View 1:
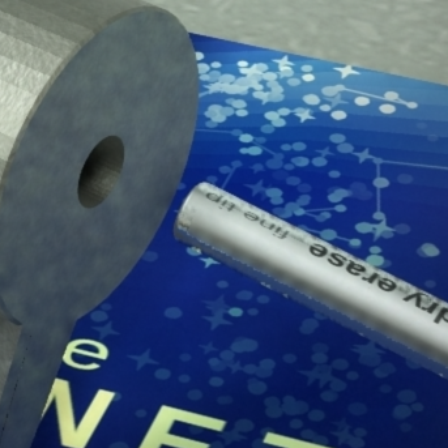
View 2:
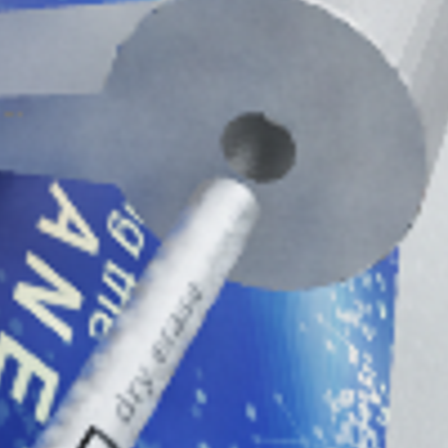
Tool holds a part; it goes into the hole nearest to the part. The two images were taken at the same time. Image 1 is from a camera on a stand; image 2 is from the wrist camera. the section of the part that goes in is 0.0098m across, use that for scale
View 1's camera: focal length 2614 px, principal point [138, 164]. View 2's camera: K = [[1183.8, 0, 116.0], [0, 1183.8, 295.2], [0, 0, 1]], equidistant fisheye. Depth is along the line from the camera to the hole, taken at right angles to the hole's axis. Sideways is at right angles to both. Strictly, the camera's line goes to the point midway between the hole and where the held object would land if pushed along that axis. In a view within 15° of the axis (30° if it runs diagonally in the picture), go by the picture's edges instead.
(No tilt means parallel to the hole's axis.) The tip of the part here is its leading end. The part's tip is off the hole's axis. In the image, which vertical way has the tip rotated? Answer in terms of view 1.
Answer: Up
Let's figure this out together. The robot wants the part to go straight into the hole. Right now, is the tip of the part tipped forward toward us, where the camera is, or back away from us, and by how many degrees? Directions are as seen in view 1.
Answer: Forward toward us, 8.4 degrees.
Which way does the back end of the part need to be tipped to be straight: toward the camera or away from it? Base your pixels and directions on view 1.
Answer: The back end needs to be tipped toward the camera.
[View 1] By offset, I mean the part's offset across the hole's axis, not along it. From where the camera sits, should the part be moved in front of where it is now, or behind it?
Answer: in front
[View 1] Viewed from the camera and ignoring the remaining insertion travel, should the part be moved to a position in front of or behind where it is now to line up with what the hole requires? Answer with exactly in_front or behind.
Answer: in_front
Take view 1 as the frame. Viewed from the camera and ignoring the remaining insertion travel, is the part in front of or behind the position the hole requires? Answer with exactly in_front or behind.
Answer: behind
